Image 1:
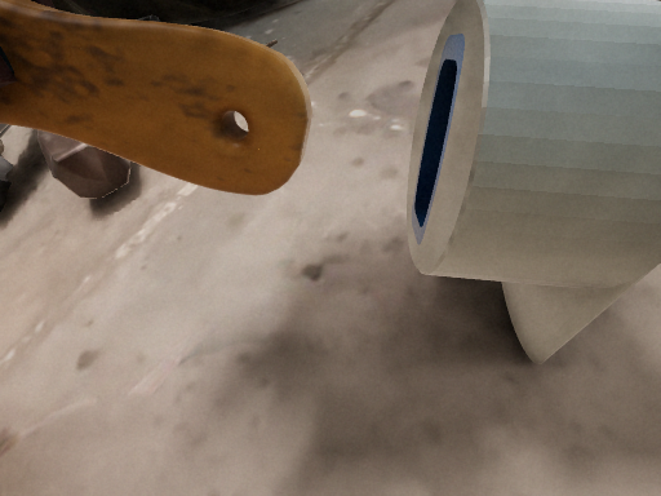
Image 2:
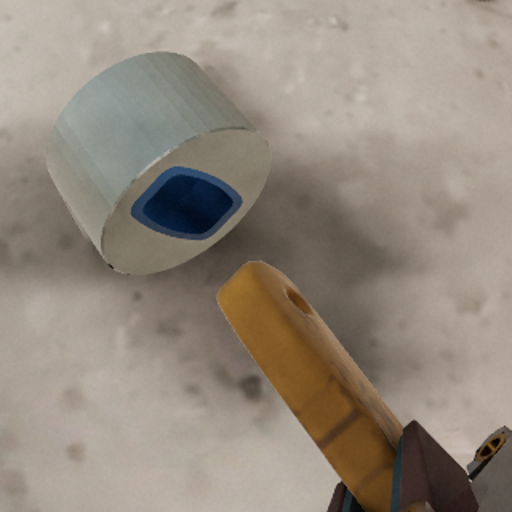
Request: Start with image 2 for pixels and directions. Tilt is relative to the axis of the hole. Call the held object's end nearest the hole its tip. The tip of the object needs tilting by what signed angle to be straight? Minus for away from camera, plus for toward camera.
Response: +10°
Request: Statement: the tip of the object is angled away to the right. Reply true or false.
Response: true
